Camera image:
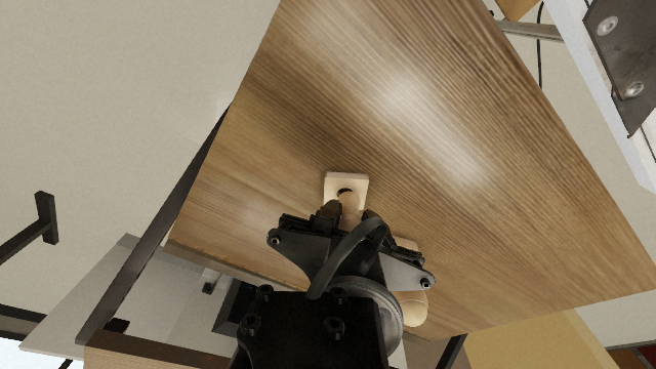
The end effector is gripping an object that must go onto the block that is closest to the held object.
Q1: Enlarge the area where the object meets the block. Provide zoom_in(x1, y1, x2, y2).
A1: zoom_in(290, 140, 440, 290)
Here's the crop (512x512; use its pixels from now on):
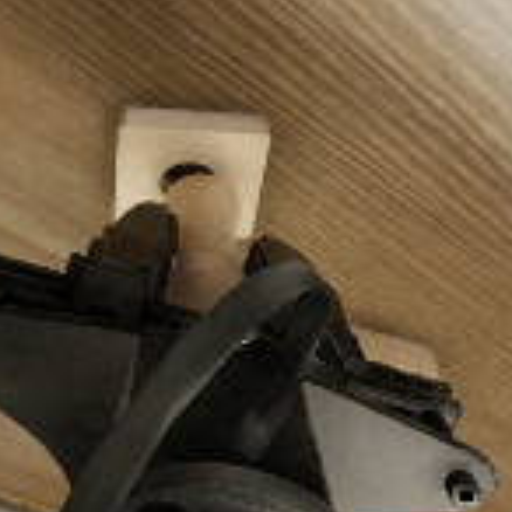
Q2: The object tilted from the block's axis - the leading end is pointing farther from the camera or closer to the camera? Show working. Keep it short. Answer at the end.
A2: If it were straight, the object would be seen about 44° from end-on
It's seen about 20° from end-on
Its rear end leans 44 - 20 = 24° closer to the camera, so its leading end points farther from the camera
Final answer: Farther
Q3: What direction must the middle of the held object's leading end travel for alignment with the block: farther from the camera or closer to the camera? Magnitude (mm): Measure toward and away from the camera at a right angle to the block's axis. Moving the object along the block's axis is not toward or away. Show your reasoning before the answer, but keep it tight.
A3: Leading end at (201, 211), block at (187, 185)
Gap along the axis ≈ 9.7 mm
Pushed straight on, it lands at (200, 190)
Its miss has a component of 5.0 px farther from the camera
Scale that way ≈ 2.37 px/mm
Offset = 5.0 / 2.37 = 2.1 mm
Final answer: 2.1 mm closer
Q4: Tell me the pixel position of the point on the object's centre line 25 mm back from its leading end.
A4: (201, 244)
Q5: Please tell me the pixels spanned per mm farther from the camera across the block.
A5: 2.4
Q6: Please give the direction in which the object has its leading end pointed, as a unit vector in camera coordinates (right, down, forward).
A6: [0.09, -0.27, 0.96]
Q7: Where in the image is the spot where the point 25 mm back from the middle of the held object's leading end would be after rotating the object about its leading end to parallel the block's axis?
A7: (202, 275)
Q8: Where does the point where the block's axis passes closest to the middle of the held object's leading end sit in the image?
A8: (187, 206)
